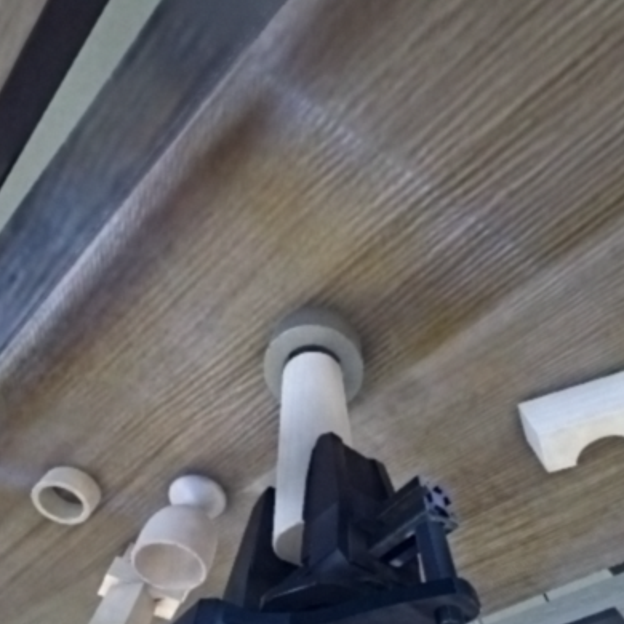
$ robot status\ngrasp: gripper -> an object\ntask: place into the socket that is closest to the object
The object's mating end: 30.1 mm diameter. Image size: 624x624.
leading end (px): (312, 376)
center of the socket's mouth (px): (312, 372)
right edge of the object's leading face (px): (341, 378)
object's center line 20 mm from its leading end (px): (313, 401)
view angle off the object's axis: 36 degrees
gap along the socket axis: 0.41 cm
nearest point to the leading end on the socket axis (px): (312, 376)
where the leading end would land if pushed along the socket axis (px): (312, 372)
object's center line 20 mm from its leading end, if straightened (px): (309, 397)
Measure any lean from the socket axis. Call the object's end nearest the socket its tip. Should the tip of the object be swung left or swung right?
It should be swung right.
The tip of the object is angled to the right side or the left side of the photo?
It is angled to the left side.
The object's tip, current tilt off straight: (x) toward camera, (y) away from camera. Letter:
x
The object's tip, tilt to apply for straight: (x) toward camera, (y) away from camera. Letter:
y
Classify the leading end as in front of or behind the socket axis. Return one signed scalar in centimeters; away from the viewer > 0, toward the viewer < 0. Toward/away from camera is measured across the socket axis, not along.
0.01
